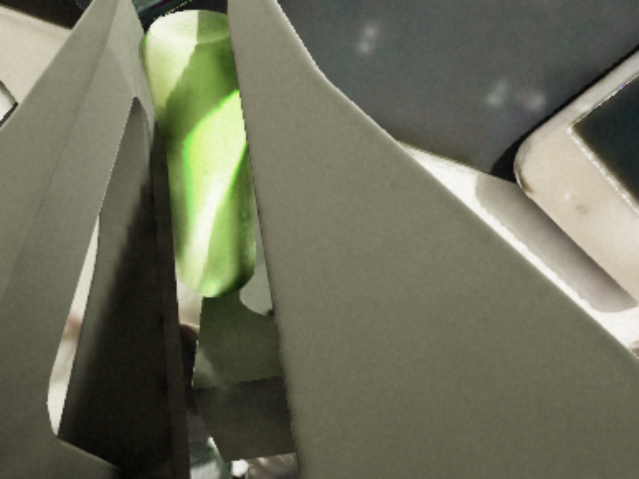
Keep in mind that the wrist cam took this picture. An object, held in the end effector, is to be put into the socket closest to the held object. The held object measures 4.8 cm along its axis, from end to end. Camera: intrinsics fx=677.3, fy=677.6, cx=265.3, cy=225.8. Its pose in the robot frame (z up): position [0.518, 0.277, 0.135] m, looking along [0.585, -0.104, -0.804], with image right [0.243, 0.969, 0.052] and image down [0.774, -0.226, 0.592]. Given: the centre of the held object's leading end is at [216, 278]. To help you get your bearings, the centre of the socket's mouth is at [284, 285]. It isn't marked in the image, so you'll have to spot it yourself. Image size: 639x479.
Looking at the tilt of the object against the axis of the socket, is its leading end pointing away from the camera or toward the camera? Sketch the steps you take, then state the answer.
If it were straight, the object would be seen about 51° from end-on
It's seen about 45° from end-on
Its rear end leans 51 - 45 = 6° toward the camera, so its leading end points away from the camera
So: Away
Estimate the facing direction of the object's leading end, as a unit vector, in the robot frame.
[0.97, -0.23, -0.08]
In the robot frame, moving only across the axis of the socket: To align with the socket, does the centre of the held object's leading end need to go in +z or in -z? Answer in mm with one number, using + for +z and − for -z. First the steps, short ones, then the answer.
Move right ≈ 11.3 mm, along [0.00, 0.98, -0.19]
Move away from the camera ≈ -2.1 mm, along [0.00, -0.19, -0.98]
z: 11.3 × -0.19 + -2.1 × -0.98 = -0.1 mm
So: -0.1
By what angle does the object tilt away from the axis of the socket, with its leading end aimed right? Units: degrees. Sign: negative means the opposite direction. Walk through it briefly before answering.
Leading end at [216, 278]
30 mm back along its center line: [204, 137]
If it were straight, that would be at [159, 135]
The difference has a component of 41.9 px right
At about 6.62 px/mm, that's 41.9 / 6.62 = 6.3 mm
Its rear end leans asin(6.3 / 30) = 12° that way, so its leading end points left
So: -12
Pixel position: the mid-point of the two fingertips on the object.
[187, 8]
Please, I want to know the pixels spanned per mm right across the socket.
5.5
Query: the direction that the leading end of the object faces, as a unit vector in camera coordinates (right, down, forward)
[0.01, 0.76, 0.65]
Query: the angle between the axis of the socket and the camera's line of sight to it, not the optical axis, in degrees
49 deg
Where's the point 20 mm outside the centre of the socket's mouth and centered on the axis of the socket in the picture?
[257, 197]
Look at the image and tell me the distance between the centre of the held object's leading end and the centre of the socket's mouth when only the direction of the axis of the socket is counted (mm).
5.1 mm
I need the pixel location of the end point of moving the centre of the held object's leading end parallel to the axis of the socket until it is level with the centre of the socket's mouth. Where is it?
[224, 299]
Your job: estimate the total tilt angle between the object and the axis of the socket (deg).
14 deg
